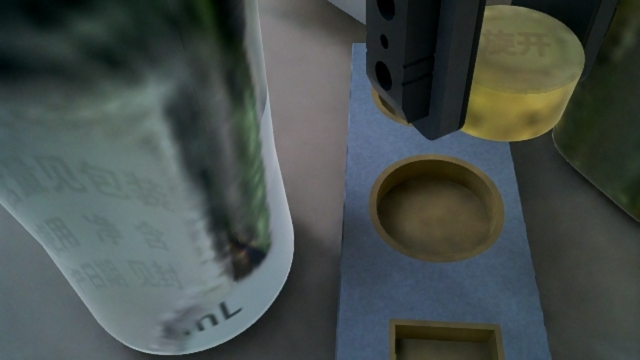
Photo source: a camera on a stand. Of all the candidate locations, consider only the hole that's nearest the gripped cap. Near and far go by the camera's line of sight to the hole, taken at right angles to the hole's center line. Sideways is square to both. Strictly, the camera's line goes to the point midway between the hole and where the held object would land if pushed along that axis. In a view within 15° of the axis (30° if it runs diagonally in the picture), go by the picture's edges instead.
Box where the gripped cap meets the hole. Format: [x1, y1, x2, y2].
[300, 0, 640, 340]
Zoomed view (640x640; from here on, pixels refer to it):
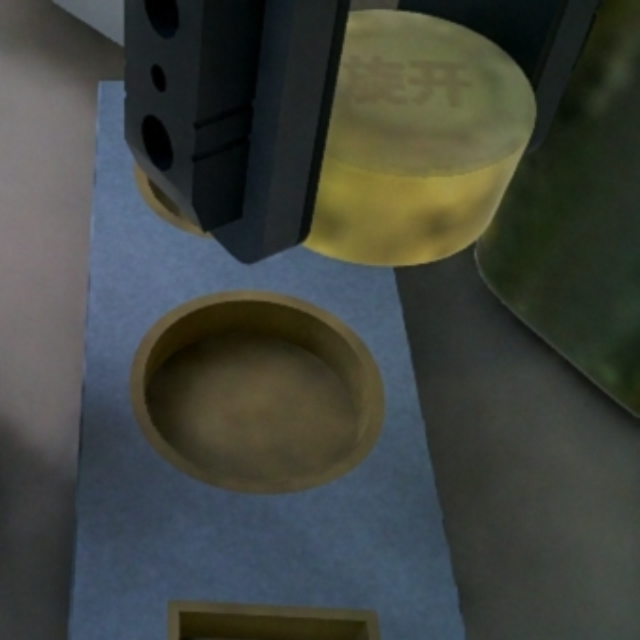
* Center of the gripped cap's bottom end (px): [367, 179]
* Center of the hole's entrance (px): [255, 385]
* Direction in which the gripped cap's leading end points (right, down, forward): [0.01, 0.59, 0.81]
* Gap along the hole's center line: 35 mm
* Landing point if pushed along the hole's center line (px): [315, 353]

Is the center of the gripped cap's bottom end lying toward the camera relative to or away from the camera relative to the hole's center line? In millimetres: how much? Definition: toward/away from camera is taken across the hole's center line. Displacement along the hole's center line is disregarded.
9 mm away

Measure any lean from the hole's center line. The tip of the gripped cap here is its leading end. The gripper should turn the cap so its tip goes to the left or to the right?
So the tip goes to the right.

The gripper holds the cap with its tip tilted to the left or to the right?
The tip is tilted to the left.

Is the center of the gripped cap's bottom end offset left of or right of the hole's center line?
Right

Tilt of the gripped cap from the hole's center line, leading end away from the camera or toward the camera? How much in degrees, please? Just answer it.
1° away
